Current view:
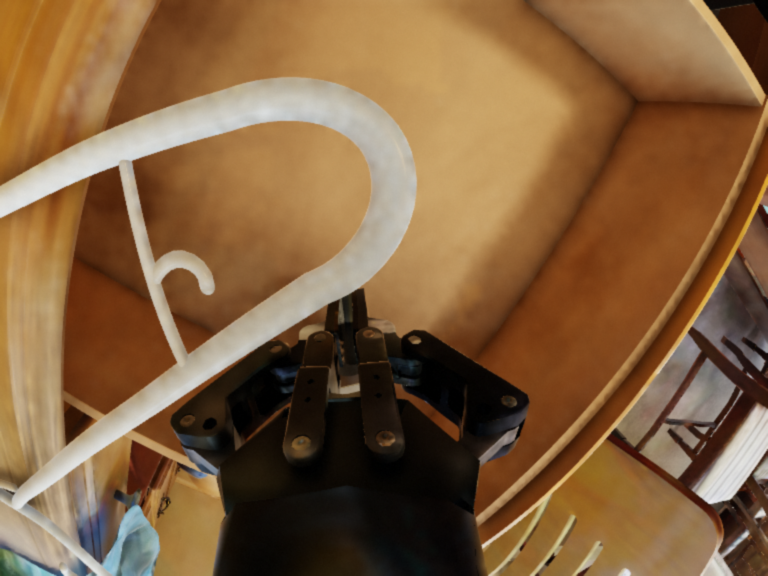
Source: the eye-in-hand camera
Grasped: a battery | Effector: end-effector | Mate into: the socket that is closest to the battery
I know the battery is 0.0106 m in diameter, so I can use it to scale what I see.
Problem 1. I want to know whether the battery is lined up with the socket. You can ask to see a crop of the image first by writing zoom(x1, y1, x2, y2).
zoom(290, 280, 410, 400)
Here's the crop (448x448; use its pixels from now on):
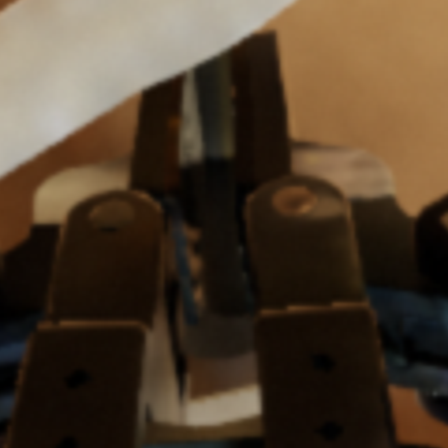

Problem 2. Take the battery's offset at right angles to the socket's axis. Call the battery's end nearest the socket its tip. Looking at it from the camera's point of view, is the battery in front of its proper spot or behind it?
behind

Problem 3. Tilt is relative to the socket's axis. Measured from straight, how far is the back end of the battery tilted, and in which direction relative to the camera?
5°, away from the camera

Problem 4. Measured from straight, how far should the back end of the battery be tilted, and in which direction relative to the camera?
5°, toward the camera
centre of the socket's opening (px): (221, 330)
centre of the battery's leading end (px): (236, 305)
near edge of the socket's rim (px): (223, 360)
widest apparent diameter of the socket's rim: 101 px
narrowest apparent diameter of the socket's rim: 56 px
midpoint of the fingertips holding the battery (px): (217, 94)
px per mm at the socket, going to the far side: 3.7
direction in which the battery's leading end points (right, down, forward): [0.05, 0.96, 0.29]
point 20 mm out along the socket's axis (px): (210, 217)
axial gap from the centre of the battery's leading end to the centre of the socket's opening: 3.0 mm
